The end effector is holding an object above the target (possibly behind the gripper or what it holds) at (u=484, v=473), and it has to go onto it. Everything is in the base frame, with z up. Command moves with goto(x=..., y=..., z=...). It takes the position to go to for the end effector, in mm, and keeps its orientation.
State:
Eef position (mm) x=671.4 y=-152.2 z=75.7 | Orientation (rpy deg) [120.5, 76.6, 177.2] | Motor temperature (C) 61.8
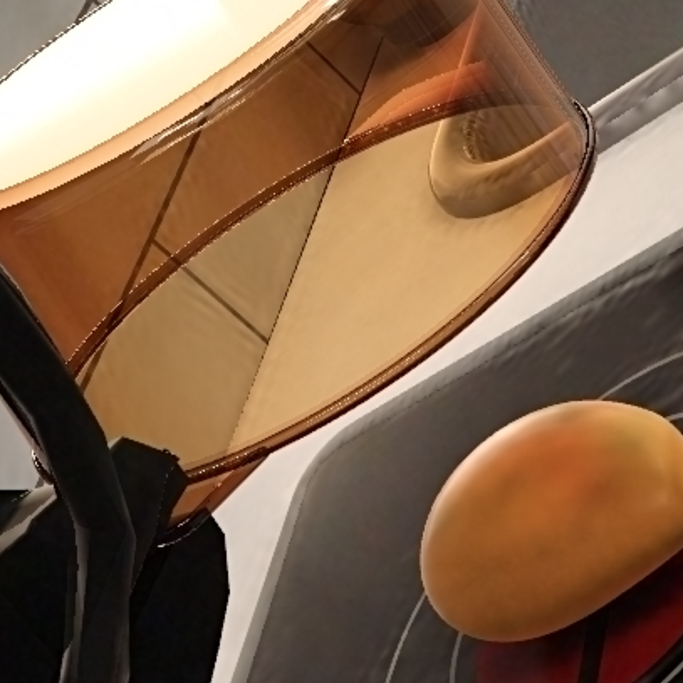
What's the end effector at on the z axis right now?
75.7
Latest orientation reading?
[120.5, 76.6, 177.2]
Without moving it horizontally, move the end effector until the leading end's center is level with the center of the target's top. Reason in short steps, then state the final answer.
Now at x=671.4 y=-152.2 z=75.7
Move by x=0.0 y=0.0 z=-37.3
x: 671.4 + 0.0 = 671.4
y: -152.2 + 0.0 = -152.2
z: 75.7 - 37.3 = 38.4
So: goto(x=671.4, y=-152.2, z=38.4)
